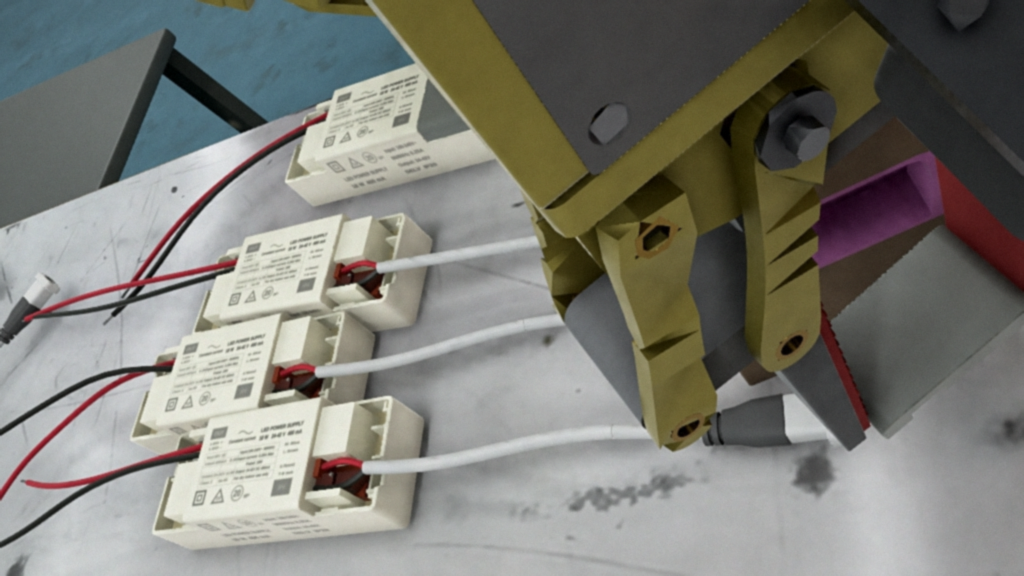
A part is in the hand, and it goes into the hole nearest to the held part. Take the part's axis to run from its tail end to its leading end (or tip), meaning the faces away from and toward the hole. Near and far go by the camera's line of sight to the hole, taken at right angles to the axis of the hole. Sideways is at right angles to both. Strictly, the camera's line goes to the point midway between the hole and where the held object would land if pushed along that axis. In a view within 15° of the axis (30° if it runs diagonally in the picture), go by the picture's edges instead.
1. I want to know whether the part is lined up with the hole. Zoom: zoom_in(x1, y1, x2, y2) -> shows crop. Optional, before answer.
zoom_in(630, 10, 1010, 390)
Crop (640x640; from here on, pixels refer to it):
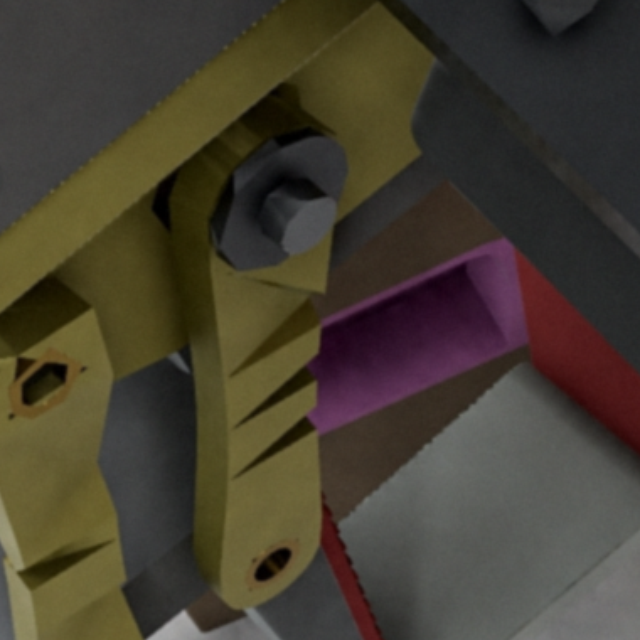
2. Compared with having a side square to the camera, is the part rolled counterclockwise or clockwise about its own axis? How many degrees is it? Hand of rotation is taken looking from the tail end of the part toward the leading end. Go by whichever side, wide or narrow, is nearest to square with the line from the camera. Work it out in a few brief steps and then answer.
Across its leading end, its midline runs from [300, 585] to [536, 376]
Square to the camera, that would run from [303, 587] to [534, 373]
So it's rolled about 4° clockwise
So: 4° clockwise
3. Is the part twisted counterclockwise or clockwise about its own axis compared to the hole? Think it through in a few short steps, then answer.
Across its leading end, its midline runs from [300, 585] to [536, 376]
Matched to the hole, that would run from [297, 581] to [537, 382]
So it's rolled about 6° counterclockwise
So: Counterclockwise
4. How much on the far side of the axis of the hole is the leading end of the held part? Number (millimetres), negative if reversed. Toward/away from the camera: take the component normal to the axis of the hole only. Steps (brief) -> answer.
Leading end at [416, 483], hole at [355, 364]
Gap along the axis ≈ 22.0 mm
Pushed straight in, it lands at [355, 362]
Its miss has a component of 2.3 px closer to the camera
Scale that way ≈ 4.23 px/mm
Offset = 2.3 / 4.23 = 0.5 mm
So: -0.5
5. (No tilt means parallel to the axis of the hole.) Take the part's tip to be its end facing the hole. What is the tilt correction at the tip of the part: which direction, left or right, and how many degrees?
Right, 19°
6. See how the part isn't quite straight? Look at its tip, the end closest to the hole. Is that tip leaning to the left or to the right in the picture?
Left
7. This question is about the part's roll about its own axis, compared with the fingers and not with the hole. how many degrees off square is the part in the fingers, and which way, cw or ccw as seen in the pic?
9° ccw
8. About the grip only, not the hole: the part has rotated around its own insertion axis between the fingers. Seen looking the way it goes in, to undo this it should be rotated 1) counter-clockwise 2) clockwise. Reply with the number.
2
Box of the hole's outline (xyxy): [192, 255, 511, 461]
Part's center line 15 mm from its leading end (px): [501, 563]
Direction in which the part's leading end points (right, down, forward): [-0.50, -0.67, 0.55]
